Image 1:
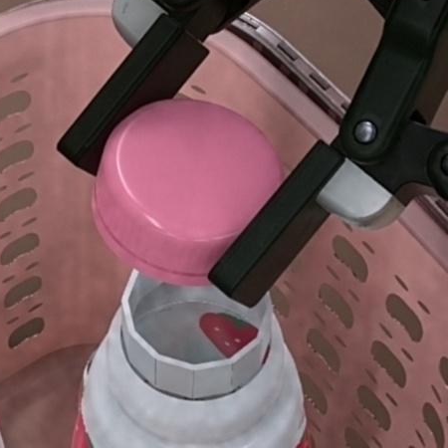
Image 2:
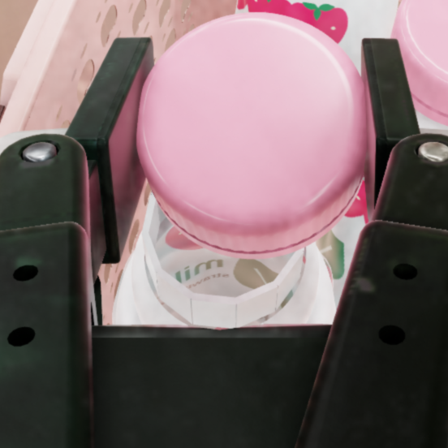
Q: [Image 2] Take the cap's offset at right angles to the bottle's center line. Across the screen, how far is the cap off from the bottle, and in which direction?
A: 6 mm to the right

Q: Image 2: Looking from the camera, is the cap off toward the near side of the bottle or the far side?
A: Near side

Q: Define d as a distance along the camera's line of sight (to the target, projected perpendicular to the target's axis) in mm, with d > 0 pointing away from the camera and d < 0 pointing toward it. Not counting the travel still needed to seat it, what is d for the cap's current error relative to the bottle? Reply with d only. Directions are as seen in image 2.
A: -1

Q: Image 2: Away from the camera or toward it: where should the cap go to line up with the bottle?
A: Away from it

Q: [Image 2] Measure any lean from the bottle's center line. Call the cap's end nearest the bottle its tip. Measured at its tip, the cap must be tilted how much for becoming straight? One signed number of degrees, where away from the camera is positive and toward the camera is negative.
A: -9.9°

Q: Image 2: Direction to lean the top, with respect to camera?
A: Away from the camera.

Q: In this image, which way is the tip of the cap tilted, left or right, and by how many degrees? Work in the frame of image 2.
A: Right, 3.9 degrees

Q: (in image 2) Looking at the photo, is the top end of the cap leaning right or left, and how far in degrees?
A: Left, 3.9°
